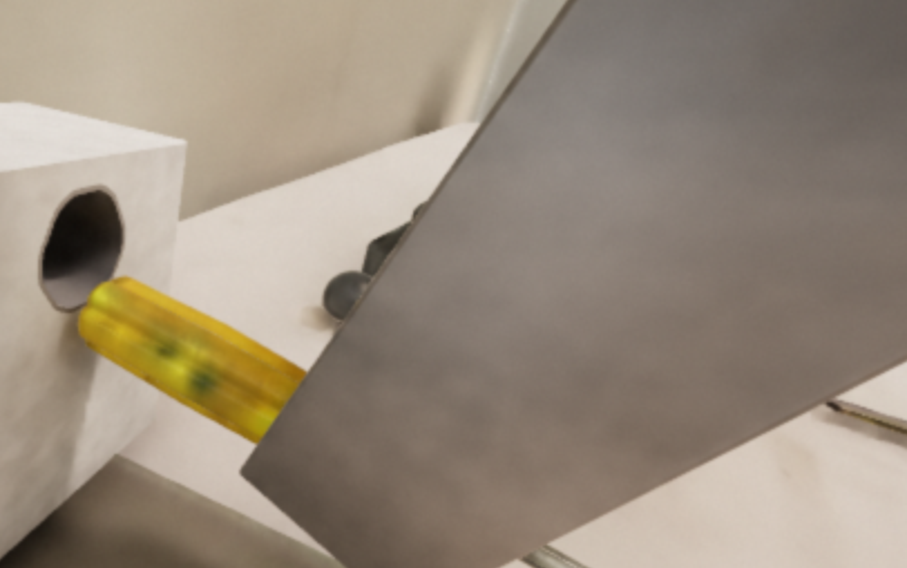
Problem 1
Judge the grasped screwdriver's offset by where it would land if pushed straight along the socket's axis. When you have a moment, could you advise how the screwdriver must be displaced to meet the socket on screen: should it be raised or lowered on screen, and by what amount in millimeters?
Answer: Raised, 7 mm
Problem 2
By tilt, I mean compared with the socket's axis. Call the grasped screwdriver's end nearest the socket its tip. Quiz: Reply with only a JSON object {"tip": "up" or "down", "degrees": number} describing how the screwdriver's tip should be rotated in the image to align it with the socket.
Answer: {"tip": "down", "degrees": 7}
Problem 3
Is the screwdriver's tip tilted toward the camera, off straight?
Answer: No.
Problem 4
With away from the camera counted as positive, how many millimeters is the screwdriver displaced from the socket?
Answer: 5 mm
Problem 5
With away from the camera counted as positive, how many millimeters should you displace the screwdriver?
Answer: -5 mm
